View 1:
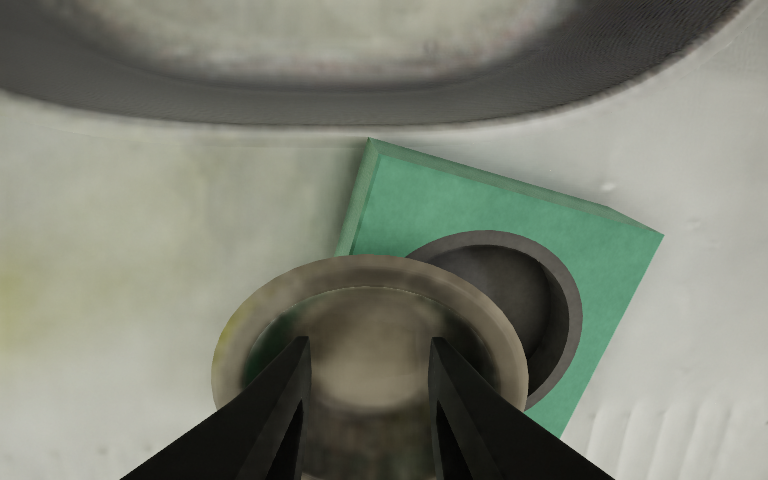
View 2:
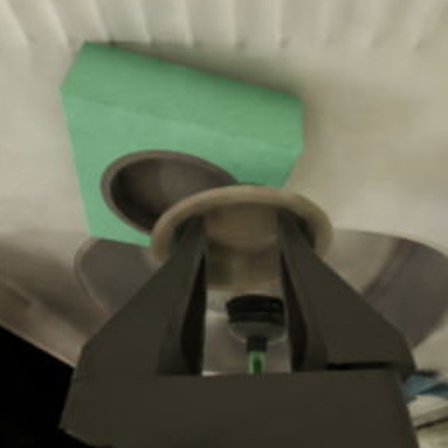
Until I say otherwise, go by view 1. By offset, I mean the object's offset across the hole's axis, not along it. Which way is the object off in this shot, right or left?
It's off to the left.
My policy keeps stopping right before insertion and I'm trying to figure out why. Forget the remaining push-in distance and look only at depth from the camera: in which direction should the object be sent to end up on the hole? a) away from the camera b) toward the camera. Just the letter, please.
a
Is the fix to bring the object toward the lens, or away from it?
Away from the lens, 10.2 mm.
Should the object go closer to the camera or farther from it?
Farther
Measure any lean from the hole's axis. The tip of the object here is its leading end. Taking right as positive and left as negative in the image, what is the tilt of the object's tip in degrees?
8°
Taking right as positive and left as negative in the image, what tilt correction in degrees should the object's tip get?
-8°
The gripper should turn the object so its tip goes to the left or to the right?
So the tip goes to the left.
